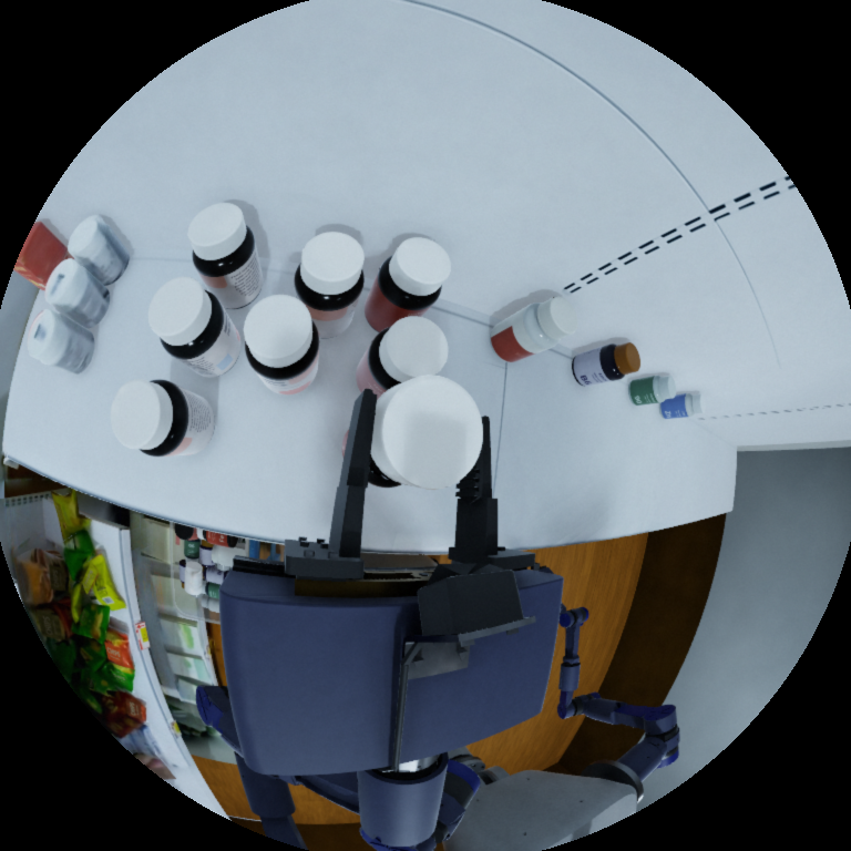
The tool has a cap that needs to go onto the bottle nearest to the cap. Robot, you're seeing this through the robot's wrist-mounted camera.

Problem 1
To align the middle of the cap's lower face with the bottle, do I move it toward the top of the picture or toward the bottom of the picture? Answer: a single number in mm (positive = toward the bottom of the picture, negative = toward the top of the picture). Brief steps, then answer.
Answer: Leading end at x=417, y=433, bottle at x=399, y=450
Gap along the axis ≈ 63.7 mm
Pushed straight on, it lands at x=385, y=437
Its miss has a component of 13.0 px toward the top of the picture
Scale that way ≈ 1.52 px/mm
Offset = 13.0 / 1.52 = 8.6 mm
Final answer: 8.6

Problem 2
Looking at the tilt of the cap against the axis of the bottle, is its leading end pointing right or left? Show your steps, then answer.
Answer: Leading end at x=417, y=433
10 mm back along its center line: x=427, y=432
If it were straight, that would be at x=425, y=432
The difference has a component of 2.0 px right
At about 2.2 px/mm, that's 2.0 / 2.2 = 0.9 mm
Its rear end leans asin(0.9 / 10) = 5° that way, so its leading end points left
Final answer: left

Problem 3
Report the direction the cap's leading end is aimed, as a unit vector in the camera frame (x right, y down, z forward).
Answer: [-0.44, 0.06, 0.90]

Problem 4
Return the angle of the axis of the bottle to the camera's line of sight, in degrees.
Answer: 16
